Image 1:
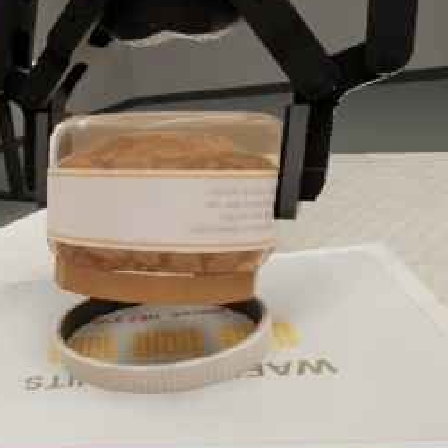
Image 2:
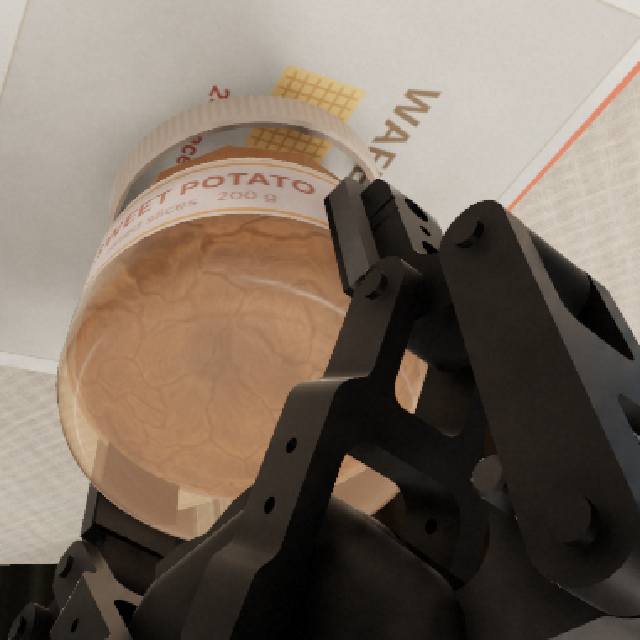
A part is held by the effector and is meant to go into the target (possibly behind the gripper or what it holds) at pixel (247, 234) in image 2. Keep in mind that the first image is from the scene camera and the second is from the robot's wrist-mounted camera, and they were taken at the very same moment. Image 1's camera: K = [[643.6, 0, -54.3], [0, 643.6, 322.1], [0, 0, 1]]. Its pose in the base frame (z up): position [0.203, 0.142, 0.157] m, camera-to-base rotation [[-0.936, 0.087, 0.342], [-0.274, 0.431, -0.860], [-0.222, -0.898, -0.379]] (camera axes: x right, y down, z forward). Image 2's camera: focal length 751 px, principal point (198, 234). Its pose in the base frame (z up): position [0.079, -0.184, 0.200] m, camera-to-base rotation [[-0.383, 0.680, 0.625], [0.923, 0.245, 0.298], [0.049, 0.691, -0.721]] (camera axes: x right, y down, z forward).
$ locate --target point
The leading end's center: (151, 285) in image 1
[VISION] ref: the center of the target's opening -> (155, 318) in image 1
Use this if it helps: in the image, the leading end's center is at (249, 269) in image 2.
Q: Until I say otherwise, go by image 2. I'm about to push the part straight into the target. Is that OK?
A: Not yet. Tilt the part's rear end 6 degrees right and 15 degrees away from the camera, pivoting on its leading end. Move the part 1.0 mm right. Then slide it straight in.
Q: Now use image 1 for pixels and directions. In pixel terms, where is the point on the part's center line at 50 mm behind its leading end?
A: (161, 155)
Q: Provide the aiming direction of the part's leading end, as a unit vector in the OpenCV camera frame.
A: [0.00, 0.97, 0.24]
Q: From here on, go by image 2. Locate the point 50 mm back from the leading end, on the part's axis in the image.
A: (243, 389)
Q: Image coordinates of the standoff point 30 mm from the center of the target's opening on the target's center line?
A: (258, 312)
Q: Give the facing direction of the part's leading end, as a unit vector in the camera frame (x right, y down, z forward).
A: [0.09, -0.50, 0.86]
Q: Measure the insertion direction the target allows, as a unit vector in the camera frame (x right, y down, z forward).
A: [-0.05, -0.69, 0.72]
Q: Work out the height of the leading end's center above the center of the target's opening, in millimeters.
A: 14.0 mm
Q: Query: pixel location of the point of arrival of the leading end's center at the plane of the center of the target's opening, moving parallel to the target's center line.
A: (244, 235)
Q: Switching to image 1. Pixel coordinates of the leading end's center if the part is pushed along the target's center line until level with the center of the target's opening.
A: (154, 317)
